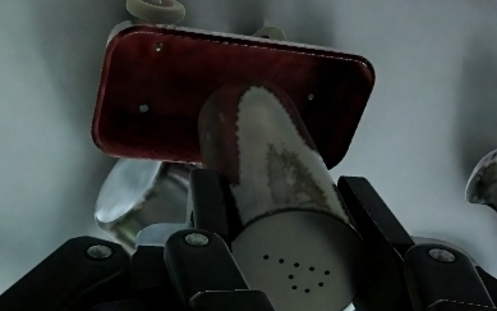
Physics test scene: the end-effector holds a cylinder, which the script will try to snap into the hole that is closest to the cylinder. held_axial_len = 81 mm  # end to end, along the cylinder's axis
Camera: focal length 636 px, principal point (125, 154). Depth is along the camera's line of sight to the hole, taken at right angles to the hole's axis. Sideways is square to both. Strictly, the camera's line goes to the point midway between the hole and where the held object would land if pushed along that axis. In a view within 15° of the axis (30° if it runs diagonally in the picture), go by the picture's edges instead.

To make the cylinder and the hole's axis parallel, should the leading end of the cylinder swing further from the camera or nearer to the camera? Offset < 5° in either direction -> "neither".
Nearer
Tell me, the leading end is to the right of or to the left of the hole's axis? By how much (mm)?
Left, 0.3 mm
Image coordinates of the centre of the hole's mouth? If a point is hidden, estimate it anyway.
(236, 107)
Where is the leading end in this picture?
(246, 124)
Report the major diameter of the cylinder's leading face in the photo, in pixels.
101 px
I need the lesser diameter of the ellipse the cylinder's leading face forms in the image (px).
89 px
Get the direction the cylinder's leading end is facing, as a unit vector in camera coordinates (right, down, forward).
[0.05, -0.44, 0.90]
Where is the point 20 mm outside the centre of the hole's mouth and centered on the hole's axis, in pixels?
(255, 135)
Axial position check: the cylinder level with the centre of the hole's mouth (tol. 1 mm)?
No
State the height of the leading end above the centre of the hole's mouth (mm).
12.3 mm
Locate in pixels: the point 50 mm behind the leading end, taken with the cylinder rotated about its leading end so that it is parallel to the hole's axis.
(308, 211)
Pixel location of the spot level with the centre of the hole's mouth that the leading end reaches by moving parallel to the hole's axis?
(235, 108)
